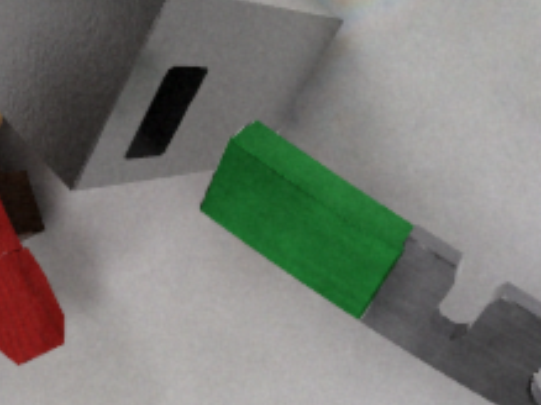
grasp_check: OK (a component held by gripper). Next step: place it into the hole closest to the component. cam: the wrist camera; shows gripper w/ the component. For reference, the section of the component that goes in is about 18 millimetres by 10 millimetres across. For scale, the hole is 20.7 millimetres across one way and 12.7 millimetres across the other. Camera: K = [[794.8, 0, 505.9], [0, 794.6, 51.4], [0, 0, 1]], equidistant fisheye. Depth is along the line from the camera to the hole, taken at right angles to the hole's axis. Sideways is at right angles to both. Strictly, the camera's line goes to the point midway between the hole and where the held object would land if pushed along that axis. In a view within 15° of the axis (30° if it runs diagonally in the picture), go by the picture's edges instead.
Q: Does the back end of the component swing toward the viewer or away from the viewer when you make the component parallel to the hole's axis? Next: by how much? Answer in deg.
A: toward, 9°
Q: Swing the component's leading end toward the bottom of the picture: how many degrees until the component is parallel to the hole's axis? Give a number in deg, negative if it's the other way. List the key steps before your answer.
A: Leading end at [225, 164]
50 mm back along its center line: [462, 322]
If it were straight, that would be at [449, 342]
The difference has a component of 24.6 px toward the top of the picture
At about 5.85 px/mm, that's 24.6 / 5.85 = 4.2 mm
Its back end leans asin(4.2 / 50) = 5° that way, so its leading end points toward the bottom of the picture
So: -5
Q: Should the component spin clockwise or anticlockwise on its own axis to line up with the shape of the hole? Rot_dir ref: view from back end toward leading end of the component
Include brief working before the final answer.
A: Across its leading end, its midline runs from [210, 199] to [242, 125]
Matched to the hole, that would run from [204, 204] to [248, 122]
So it's rolled about 15° anticlockwise
So: clockwise
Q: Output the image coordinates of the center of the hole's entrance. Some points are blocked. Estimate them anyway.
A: [166, 113]
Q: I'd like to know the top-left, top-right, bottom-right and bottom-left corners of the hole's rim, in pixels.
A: [170, 65], [210, 67], [163, 155], [122, 160]
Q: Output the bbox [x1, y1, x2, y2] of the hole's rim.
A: [122, 65, 210, 160]
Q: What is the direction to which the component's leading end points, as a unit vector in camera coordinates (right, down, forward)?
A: [-0.84, -0.54, 0.04]
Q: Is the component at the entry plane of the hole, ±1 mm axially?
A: no
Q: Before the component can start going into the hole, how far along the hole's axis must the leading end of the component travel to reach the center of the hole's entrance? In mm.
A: 16.2 mm
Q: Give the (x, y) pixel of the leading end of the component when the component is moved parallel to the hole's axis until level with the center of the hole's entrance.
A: [166, 111]
